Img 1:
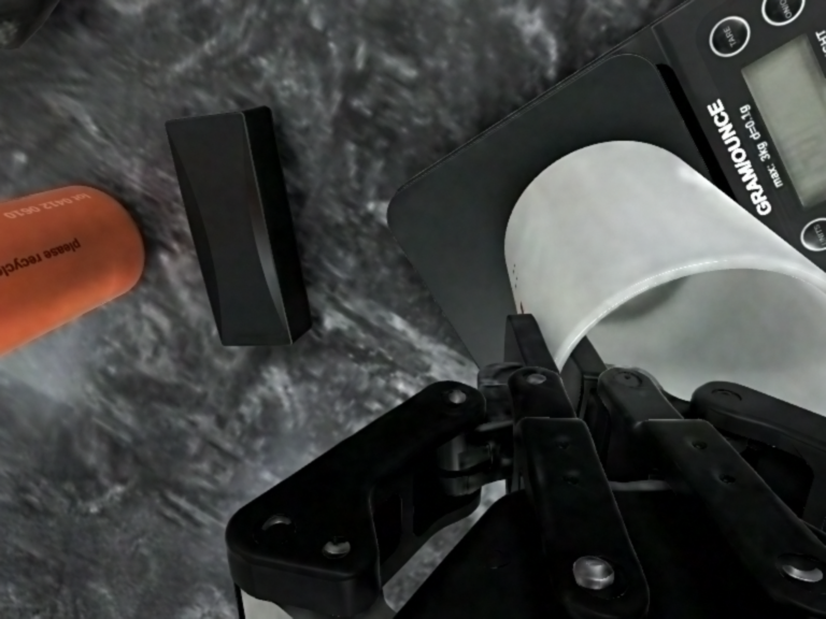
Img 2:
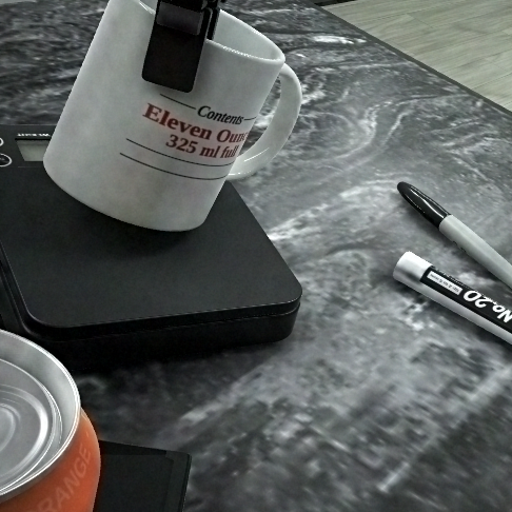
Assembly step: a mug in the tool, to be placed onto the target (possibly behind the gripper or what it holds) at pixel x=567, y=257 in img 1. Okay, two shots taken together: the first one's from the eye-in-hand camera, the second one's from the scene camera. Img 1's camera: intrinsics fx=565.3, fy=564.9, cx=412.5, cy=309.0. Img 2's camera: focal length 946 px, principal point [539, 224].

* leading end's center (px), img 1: [603, 238]
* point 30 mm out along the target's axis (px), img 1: [569, 280]
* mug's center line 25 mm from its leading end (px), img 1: [620, 267]
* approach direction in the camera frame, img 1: [0.22, -0.37, 0.90]
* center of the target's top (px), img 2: [142, 233]
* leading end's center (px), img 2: [126, 189]
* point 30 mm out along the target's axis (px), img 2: [152, 183]
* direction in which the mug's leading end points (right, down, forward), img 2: [-0.49, 0.84, 0.22]
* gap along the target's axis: 14.6 mm
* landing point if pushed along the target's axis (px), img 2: [122, 214]
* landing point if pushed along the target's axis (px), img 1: [600, 229]
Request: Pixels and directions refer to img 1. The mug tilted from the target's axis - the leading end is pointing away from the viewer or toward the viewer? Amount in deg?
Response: 13.0 deg toward
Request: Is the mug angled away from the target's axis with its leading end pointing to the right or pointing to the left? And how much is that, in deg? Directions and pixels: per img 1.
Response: 8.2 deg left
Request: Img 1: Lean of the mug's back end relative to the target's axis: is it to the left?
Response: no
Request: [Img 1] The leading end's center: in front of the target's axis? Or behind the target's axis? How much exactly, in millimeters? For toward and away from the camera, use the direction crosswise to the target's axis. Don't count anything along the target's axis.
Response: 9.7 mm in front
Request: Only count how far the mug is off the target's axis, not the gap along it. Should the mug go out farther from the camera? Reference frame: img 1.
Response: Yes
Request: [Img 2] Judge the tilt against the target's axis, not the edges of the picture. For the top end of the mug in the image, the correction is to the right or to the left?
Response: left
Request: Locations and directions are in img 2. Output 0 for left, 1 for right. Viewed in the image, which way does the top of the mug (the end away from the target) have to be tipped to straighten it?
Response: 0
